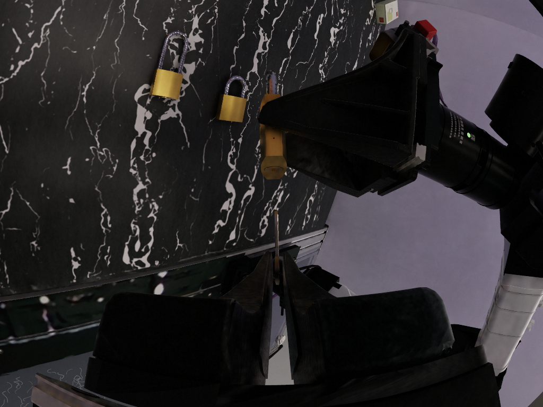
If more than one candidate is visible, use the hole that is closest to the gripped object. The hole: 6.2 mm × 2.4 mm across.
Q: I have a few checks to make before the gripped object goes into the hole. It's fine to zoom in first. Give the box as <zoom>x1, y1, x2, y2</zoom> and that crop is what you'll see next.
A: <zoom>210, 140, 360, 290</zoom>
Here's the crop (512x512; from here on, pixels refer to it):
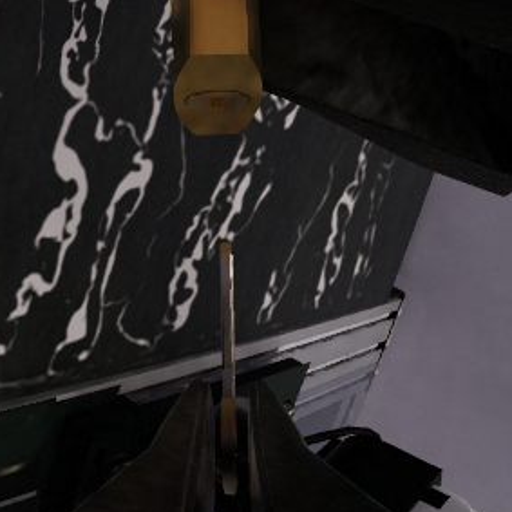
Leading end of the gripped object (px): [225, 242]
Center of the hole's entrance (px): [217, 101]
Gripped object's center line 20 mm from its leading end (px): [228, 364]
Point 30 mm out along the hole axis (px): [223, 270]
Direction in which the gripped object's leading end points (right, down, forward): [-0.02, -1.00, 0.07]
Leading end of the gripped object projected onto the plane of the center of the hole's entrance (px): [220, 90]
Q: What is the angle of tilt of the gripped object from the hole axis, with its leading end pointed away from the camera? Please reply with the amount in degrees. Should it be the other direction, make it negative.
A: -5
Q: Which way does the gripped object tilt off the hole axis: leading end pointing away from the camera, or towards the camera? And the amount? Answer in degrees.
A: 5° towards
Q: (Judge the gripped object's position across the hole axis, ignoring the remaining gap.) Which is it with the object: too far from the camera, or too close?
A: Too close to the camera, 7 mm.
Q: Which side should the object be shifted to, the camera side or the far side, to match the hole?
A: The far side, 7 mm.
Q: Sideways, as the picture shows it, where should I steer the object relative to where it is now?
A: Further left
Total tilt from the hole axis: 5°
